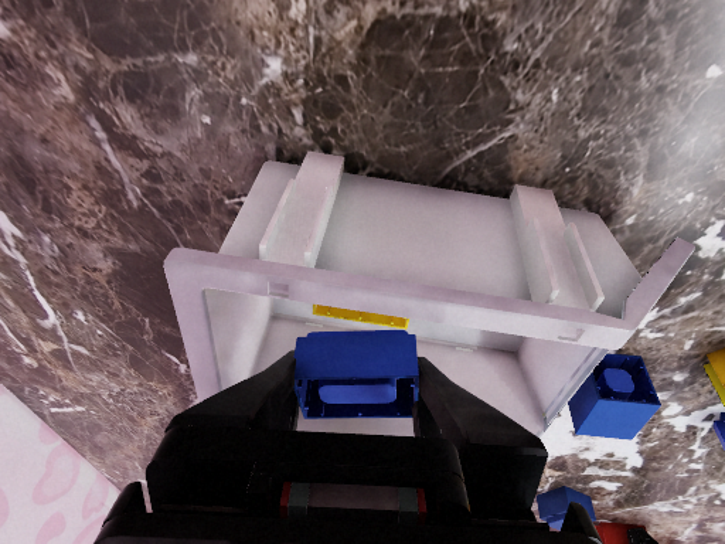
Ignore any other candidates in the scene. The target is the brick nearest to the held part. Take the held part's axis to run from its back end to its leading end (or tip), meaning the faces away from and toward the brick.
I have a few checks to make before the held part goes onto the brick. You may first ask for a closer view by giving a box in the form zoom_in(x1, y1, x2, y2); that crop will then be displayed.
zoom_in(280, 230, 460, 410)
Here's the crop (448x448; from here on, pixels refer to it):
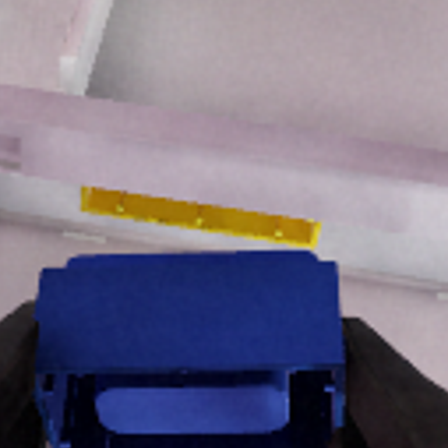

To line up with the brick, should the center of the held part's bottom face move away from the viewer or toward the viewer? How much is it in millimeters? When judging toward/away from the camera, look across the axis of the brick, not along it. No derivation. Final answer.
Toward, 1 mm

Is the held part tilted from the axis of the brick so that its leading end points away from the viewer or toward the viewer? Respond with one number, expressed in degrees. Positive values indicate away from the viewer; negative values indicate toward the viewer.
-1.0
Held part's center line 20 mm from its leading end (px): [192, 401]
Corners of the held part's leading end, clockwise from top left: [62, 253], [320, 247], [320, 339], [86, 343]
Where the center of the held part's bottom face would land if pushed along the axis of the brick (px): [213, 183]
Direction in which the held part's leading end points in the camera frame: [0.03, -0.70, 0.71]

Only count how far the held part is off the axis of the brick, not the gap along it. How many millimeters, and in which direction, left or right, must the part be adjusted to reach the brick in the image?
2 mm, left

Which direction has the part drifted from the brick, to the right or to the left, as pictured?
It has drifted to the right.
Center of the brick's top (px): [205, 177]

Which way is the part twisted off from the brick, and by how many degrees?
Counterclockwise, 10.4°

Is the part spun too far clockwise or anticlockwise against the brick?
anticlockwise

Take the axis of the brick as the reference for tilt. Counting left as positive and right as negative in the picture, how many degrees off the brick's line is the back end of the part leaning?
-5.1°

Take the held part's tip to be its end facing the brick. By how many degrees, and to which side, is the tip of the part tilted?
5.1° to the left
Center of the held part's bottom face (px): [196, 298]
